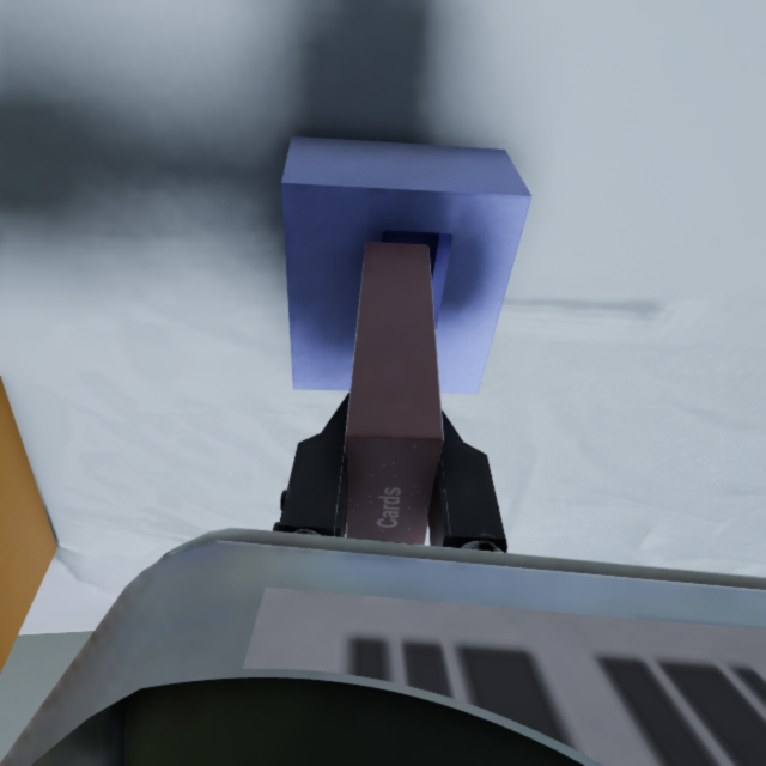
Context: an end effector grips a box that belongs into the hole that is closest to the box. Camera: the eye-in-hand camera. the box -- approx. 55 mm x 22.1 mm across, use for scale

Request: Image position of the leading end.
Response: (392, 308)
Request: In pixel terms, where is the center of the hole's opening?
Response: (409, 299)
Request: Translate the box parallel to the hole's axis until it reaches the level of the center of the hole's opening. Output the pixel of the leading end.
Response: (391, 294)
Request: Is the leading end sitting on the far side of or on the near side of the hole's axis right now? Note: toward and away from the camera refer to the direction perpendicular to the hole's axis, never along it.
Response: near side
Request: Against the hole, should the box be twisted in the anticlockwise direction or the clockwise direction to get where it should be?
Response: clockwise
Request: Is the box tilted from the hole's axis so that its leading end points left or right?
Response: right
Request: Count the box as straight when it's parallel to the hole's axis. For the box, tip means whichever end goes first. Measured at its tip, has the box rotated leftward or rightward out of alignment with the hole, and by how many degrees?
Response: Rightward, 4°
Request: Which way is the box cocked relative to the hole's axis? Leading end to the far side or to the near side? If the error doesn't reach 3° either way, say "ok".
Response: ok
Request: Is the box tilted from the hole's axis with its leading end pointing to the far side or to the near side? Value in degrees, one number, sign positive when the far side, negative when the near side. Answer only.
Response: 1
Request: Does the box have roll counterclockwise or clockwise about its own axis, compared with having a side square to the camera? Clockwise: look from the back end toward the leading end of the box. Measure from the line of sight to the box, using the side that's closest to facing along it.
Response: clockwise
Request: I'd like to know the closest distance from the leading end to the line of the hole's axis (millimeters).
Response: 8 mm
